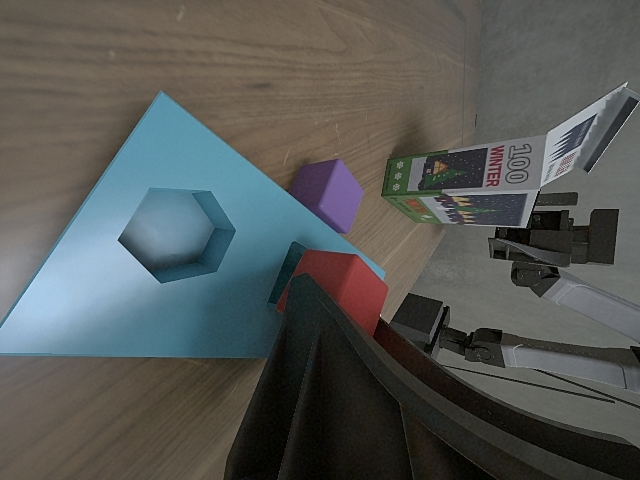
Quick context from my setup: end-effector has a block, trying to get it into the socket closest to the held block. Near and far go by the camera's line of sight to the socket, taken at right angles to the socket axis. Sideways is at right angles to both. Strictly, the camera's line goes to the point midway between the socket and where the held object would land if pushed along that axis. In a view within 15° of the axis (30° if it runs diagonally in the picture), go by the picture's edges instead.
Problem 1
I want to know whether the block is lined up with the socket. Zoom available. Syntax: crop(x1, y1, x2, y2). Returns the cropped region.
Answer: crop(250, 210, 420, 380)
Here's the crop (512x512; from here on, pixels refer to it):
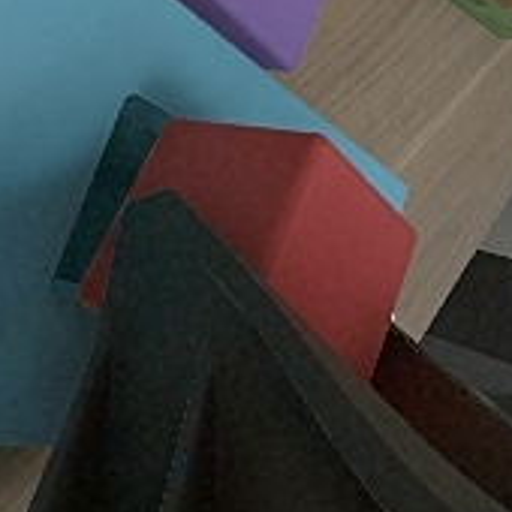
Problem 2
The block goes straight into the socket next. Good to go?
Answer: No. Swing the block's tail end 5° further from the camera, pivoting on its leading end. Twist it 9° anticlockwise, as seen from its tail end. Move the block 3 mm toward the top of the picture and 6 mm nearer to the camera. Then slide it straight in.
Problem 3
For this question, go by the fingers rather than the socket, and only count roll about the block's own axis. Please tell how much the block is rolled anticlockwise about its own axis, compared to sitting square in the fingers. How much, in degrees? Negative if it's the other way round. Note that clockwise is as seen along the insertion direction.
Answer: -9
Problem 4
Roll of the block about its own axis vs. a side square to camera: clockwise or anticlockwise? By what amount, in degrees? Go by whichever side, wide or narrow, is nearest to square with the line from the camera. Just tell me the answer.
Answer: 12° clockwise
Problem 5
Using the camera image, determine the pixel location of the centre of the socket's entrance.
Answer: (157, 216)
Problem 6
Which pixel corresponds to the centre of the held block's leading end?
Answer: (183, 241)
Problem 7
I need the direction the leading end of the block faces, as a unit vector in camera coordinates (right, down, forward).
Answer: [-0.69, -0.04, 0.72]
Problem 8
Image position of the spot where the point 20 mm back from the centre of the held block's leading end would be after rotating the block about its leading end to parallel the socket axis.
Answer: (255, 267)
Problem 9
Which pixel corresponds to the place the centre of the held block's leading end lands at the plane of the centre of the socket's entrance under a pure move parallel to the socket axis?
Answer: (168, 236)
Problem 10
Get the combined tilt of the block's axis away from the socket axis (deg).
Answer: 6
